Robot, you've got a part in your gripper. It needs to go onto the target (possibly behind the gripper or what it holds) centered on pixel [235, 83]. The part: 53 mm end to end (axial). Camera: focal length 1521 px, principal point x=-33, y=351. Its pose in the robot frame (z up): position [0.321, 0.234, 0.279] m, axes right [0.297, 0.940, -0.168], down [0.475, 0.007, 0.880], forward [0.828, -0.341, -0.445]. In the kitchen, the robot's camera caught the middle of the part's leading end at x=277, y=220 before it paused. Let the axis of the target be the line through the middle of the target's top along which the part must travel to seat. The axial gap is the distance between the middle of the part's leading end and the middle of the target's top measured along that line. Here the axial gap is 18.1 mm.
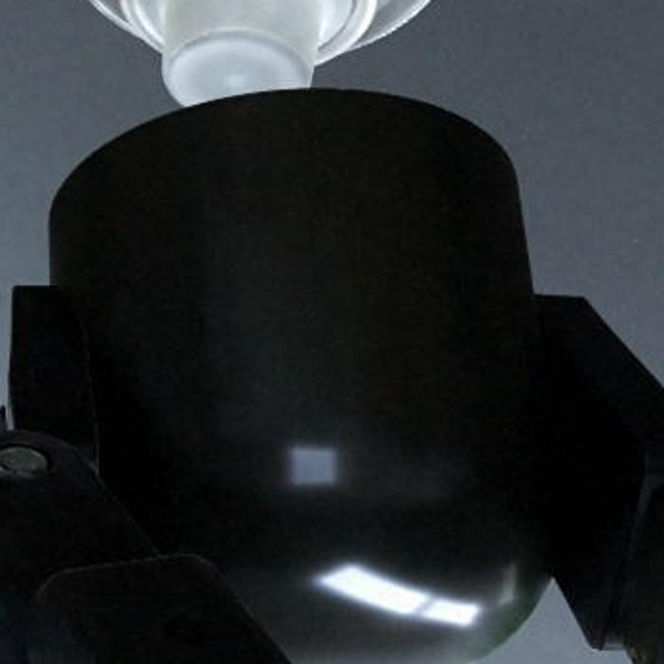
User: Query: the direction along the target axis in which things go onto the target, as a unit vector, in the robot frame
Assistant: [0.00, 0.00, -1.00]
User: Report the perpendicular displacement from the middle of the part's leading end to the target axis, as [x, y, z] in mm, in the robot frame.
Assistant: [-2.2, -6.0, 0.0]
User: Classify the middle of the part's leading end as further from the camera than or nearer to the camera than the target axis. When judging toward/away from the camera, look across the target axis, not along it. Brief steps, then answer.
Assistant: Leading end at x=277, y=220, target at x=235, y=83
Gap along the axis ≈ 18.1 mm
Pushed straight on, it lands at x=288, y=91
Its miss has a component of 5.2 px further from the camera
Scale that way ≈ 5.21 px/mm
Offset = 5.2 / 5.21 = 1.0 mm
Answer: Further
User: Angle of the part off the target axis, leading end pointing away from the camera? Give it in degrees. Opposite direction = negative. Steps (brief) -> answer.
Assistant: If it were straight, the part would be seen about 57° from end-on
It's seen about 60° from end-on
Its back end leans 60 - 57 = 3° further from the camera, so its leading end points nearer to the camera
Answer: -3
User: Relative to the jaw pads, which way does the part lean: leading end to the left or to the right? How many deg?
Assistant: 0°
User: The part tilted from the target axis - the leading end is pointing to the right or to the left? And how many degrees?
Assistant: Left, 8°
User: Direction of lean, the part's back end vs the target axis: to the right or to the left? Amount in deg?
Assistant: Right, 8°
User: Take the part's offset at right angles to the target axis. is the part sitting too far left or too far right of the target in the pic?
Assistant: too far right
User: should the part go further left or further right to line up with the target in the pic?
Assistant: further left
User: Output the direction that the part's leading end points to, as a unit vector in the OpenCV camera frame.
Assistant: [0.02, -0.90, 0.43]
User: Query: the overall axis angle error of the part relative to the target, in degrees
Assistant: 9°
